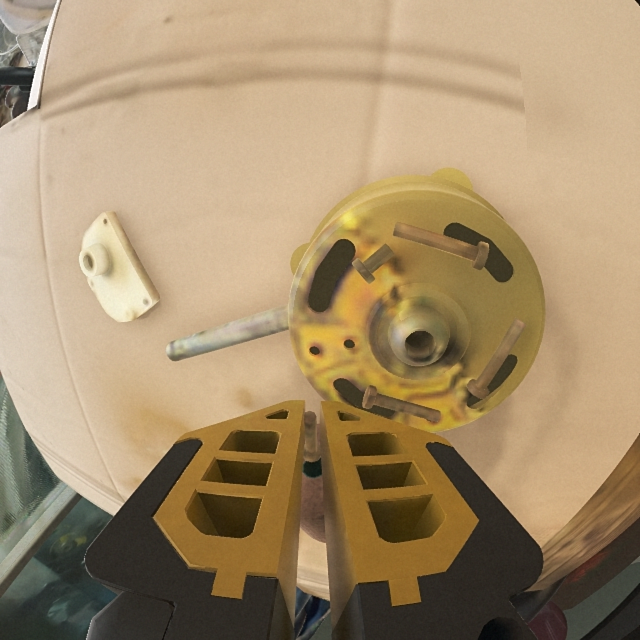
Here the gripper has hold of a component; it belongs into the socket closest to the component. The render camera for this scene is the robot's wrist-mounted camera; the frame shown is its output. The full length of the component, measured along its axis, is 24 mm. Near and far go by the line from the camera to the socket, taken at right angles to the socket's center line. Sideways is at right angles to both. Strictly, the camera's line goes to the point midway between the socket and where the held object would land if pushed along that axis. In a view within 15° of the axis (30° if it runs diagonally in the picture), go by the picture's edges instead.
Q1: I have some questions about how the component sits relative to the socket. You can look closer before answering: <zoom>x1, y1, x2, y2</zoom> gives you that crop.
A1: <zoom>240, 380, 360, 500</zoom>
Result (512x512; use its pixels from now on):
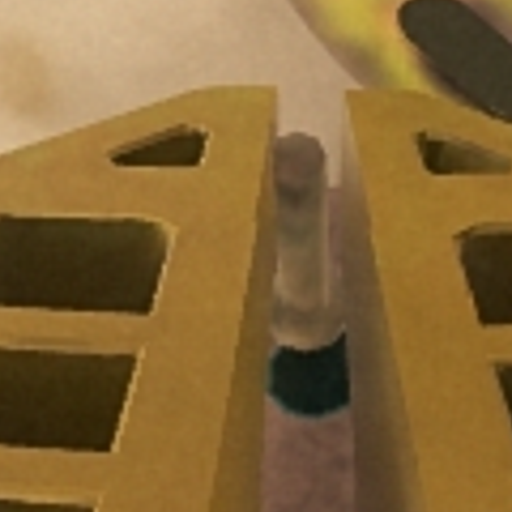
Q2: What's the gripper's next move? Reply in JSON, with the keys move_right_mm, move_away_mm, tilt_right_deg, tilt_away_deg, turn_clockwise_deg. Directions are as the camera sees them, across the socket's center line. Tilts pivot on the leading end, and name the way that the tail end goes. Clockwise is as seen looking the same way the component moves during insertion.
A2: {"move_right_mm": -1.5, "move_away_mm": -2.3, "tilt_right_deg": -11, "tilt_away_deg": 11, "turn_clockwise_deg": 0}
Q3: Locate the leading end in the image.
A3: x=306, y=313
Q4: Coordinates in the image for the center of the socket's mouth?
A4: x=318, y=371
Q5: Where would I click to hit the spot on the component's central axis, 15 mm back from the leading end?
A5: x=300, y=220
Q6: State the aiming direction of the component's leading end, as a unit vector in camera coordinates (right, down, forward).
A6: [0.00, 0.75, 0.66]
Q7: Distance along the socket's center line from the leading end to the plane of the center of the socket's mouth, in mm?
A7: 4.8 mm
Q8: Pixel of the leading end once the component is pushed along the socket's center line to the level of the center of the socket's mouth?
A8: x=322, y=341
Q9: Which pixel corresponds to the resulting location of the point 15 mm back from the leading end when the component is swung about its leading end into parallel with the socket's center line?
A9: x=247, y=210
